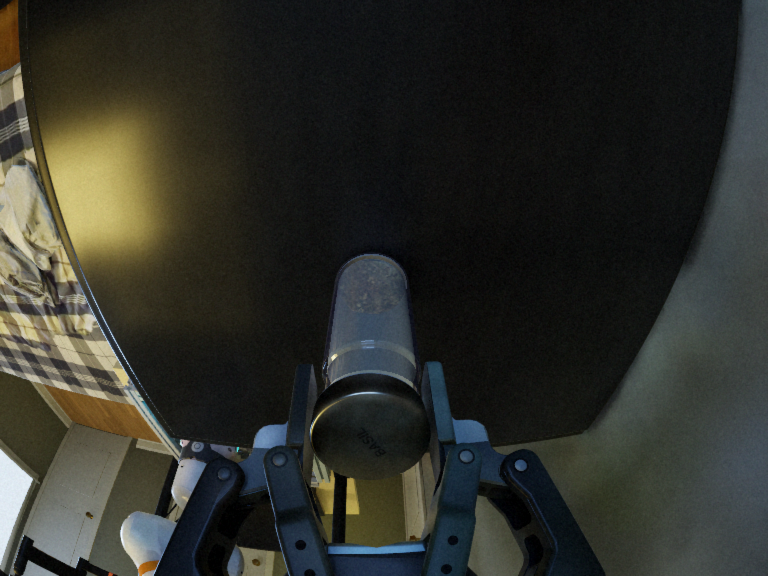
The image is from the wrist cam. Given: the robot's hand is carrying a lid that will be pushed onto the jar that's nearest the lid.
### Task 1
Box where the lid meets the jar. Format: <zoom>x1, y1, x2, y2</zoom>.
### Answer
<zoom>230, 260, 450, 480</zoom>
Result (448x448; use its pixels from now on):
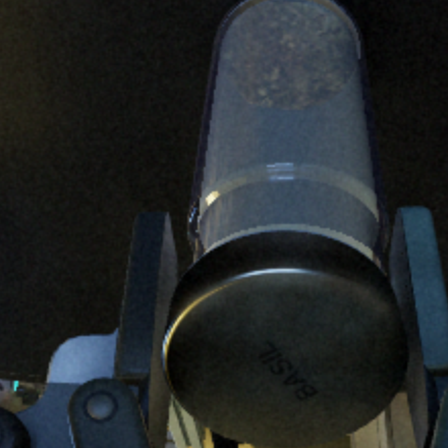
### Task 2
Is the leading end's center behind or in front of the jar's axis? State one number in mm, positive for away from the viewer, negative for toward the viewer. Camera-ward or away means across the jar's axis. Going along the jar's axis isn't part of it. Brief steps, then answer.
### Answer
Leading end at (284, 324), jar at (288, 243)
Gap along the axis ≈ 20.8 mm
Pushed straight on, it lands at (284, 244)
Its miss has a component of 0.9 px away from the viewer
Scale that way ≈ 2.99 px/mm
Offset = 0.9 / 2.99 = 0.3 mm
=> +0.3
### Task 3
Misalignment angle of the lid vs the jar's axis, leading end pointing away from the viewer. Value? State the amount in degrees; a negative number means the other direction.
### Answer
+17
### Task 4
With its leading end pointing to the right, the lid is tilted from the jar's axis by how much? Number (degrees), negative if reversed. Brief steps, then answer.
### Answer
Leading end at (284, 324)
10 mm back along its center line: (285, 357)
If it were straight, that would be at (284, 367)
The difference has a component of 0.9 px to the right
At about 5.43 px/mm, that's 0.9 / 5.43 = 0.2 mm
Its back end leans asin(0.2 / 10) = 1° that way, so its leading end points to the left
=> -1
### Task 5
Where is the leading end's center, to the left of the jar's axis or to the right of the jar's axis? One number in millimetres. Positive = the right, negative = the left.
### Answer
-0.9
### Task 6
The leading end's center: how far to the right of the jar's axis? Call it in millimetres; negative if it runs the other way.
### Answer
-0.9
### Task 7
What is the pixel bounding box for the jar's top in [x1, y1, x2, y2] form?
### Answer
[190, 172, 388, 300]
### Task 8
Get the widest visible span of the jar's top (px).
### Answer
198 px
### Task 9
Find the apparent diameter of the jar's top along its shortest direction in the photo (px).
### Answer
126 px
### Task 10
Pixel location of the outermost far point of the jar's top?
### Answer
(288, 301)
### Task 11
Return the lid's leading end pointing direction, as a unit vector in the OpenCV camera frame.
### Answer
[-0.05, -0.30, 0.95]
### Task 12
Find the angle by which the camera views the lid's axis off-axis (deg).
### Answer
39°
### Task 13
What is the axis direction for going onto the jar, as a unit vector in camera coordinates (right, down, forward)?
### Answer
[-0.03, -0.57, 0.82]
